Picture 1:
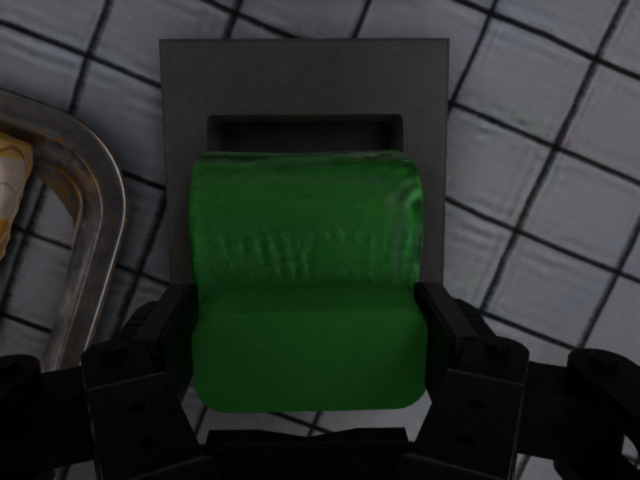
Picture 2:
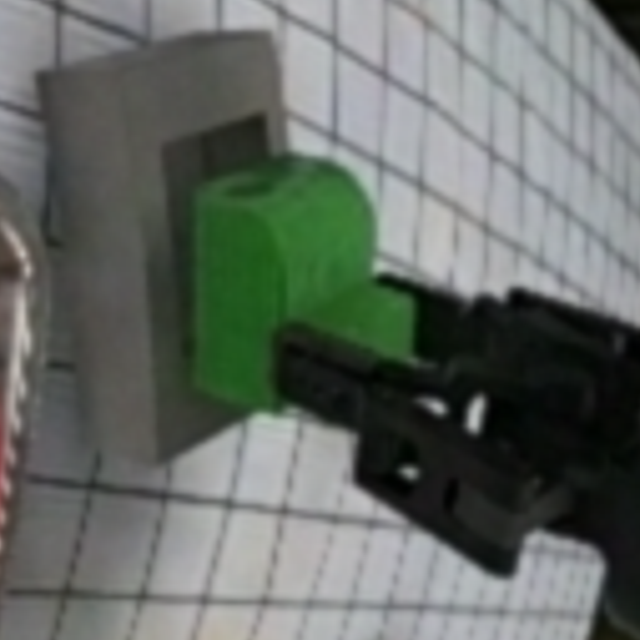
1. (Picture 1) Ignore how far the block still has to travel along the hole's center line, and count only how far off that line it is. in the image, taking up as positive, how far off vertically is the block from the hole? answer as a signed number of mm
-10.4 mm
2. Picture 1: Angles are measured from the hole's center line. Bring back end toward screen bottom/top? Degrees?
Toward screen top, 7°
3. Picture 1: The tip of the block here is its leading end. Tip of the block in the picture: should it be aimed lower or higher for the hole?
lower
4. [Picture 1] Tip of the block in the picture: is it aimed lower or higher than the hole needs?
higher
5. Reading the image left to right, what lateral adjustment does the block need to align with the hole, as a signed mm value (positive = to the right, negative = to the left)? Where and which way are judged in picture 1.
+0.7 mm
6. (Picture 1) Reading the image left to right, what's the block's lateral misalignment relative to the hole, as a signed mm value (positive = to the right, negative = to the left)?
-0.7 mm
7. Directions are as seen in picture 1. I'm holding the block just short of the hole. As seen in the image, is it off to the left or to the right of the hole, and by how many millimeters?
To the left, 0.7 mm
